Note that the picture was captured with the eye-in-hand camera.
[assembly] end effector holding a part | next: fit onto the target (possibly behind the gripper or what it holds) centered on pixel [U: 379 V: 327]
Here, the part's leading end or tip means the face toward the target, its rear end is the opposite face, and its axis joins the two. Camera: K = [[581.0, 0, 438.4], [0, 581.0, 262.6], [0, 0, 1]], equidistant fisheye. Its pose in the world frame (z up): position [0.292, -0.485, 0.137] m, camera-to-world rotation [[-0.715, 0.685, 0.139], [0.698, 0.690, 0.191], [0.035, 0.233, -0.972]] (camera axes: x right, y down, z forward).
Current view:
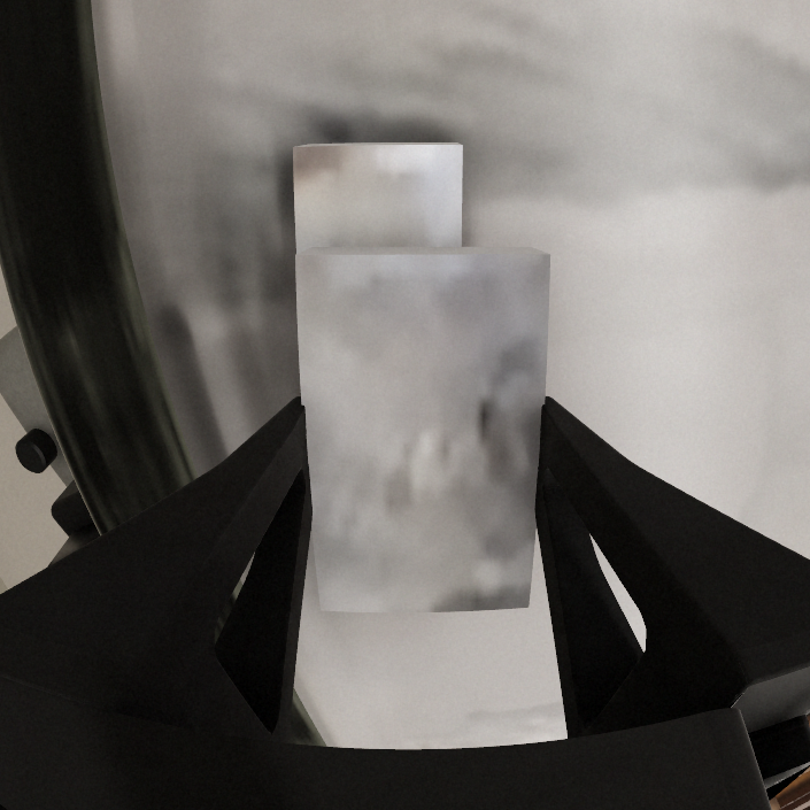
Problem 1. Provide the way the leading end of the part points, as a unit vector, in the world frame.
[0.09, 0.09, -0.99]
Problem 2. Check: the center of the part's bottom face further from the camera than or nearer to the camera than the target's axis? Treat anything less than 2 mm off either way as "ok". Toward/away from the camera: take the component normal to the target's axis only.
Further
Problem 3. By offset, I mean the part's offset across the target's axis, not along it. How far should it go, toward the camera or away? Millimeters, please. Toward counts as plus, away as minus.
+19 mm
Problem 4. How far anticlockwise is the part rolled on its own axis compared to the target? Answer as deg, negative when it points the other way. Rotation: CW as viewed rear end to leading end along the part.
0
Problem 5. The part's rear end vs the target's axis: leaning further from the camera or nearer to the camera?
Nearer
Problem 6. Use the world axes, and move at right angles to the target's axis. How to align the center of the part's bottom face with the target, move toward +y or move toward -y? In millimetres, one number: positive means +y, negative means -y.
-20
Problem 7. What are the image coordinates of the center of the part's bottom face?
(422, 424)
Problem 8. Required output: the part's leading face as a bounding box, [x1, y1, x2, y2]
[312, 246, 531, 566]
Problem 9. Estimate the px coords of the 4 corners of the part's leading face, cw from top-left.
(312, 246), (531, 246), (516, 564), (330, 566)
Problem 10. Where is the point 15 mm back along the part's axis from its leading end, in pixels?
(423, 453)
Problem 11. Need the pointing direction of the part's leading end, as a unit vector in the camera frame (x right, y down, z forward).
[-0.04, -0.11, 0.99]
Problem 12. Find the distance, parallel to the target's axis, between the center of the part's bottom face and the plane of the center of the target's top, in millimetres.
8 mm
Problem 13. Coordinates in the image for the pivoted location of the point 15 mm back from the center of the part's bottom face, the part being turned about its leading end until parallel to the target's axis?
(423, 462)
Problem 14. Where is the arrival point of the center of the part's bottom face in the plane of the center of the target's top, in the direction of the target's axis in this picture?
(422, 408)
